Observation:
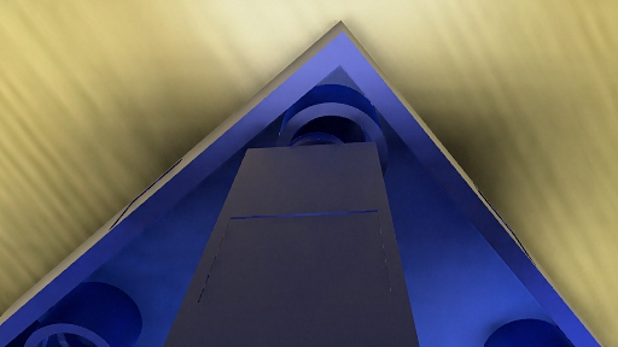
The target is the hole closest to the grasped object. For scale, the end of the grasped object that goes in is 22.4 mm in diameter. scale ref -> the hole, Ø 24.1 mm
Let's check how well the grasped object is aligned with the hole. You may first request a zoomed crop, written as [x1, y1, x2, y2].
[170, 17, 500, 347]
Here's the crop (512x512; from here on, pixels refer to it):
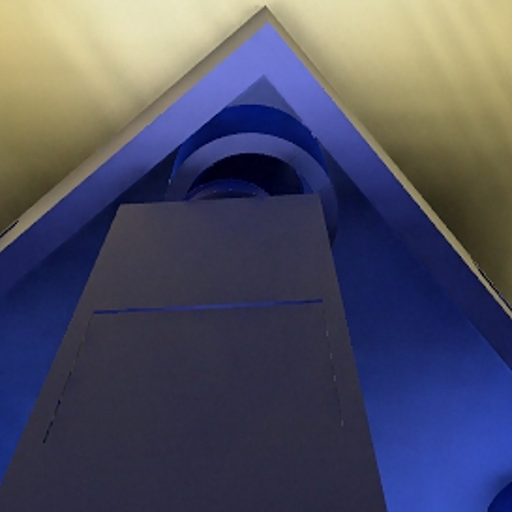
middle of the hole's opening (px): [250, 219]
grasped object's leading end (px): [229, 231]
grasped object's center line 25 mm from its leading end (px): [224, 288]
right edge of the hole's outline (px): [319, 220]
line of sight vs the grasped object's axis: 20.8°
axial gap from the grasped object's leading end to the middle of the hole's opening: 0.8 mm
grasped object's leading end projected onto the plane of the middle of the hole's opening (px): [229, 229]
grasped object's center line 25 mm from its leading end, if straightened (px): [225, 285]

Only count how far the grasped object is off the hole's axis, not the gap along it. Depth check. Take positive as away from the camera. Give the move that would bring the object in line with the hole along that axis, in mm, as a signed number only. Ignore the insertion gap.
-2.1

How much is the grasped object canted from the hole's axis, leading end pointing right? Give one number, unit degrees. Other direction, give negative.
0.3

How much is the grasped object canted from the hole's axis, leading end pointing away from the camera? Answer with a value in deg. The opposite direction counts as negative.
-1.3
